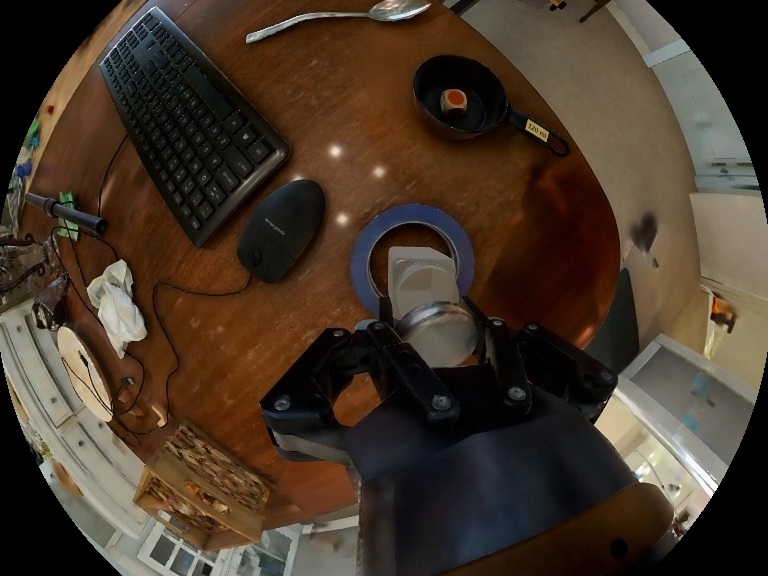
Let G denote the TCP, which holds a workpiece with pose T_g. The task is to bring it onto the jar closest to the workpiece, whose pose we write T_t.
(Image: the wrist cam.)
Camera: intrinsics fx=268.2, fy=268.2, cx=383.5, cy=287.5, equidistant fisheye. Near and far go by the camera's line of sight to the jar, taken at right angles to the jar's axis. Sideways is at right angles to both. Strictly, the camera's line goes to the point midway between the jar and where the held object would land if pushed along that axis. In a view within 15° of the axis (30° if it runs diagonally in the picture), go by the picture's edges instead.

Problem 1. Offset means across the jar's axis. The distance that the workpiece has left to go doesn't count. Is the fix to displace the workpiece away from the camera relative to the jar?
No

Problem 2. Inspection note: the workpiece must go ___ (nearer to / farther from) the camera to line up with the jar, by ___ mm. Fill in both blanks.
Nearer to, 14.0 mm

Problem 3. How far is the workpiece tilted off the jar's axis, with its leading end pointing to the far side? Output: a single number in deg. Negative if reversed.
-19

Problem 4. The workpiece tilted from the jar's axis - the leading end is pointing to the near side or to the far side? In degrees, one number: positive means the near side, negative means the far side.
19

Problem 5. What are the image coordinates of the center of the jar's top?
(428, 299)

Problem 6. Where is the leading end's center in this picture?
(434, 333)

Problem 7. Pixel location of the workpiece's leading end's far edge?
(447, 356)

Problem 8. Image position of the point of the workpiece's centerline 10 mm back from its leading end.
(438, 347)

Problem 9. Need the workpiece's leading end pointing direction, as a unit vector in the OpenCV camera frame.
[-0.07, -0.56, 0.83]

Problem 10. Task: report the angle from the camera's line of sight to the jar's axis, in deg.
19°

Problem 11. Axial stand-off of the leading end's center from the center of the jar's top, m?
0.0144 m

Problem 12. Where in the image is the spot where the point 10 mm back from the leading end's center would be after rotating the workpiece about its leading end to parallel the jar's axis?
(437, 341)

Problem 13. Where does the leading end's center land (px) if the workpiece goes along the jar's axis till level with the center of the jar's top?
(429, 324)
